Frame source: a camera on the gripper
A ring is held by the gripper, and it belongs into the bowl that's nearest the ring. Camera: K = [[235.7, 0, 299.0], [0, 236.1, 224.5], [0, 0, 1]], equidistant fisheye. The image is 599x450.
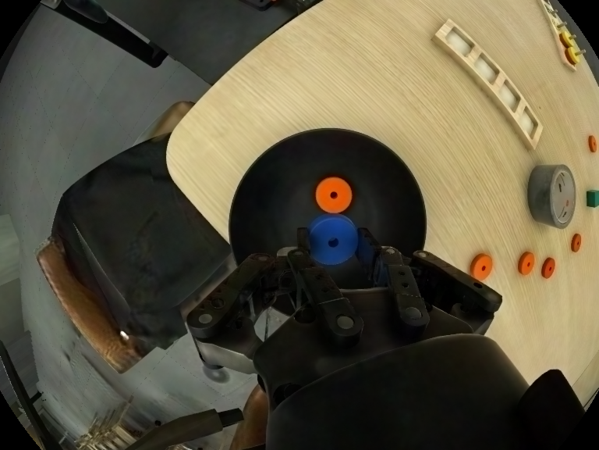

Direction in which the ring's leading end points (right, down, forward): [-0.04, -0.37, 0.93]
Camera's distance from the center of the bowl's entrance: 19.1 cm
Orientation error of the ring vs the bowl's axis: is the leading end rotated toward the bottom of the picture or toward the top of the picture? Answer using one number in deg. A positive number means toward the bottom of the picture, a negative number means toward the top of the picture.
-12
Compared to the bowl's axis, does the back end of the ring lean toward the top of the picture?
No
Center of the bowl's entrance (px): (330, 233)
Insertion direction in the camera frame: [0.05, -0.17, 0.98]
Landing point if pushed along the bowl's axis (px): (329, 232)
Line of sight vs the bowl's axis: 13°
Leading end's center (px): (331, 236)
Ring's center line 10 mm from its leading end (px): (333, 242)
